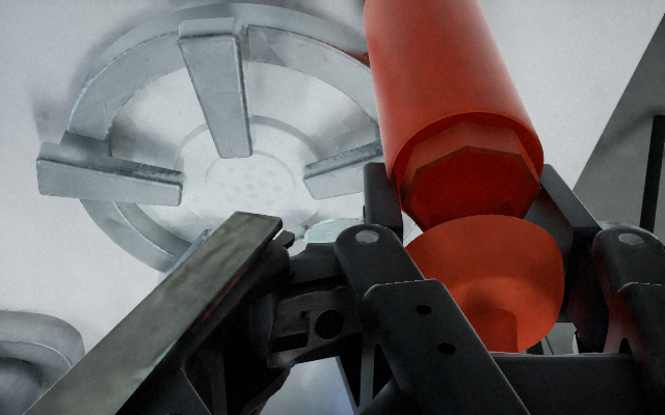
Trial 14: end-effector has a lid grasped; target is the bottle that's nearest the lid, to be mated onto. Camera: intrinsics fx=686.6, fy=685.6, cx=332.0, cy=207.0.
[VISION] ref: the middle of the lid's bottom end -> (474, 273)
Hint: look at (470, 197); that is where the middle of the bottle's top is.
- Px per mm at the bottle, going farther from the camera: 3.3
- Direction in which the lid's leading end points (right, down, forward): [-0.01, -0.70, 0.71]
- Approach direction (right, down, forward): [0.00, -0.71, 0.71]
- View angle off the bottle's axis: 45°
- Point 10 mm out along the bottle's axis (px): (477, 231)
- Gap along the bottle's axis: 1.41 cm
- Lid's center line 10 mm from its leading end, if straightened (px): (481, 312)

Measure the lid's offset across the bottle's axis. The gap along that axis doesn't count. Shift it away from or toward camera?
Toward

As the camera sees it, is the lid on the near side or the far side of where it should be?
the far side

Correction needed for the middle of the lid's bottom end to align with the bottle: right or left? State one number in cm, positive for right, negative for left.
0.20

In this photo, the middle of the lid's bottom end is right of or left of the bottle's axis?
Left

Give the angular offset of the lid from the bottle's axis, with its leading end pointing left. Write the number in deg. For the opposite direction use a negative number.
1
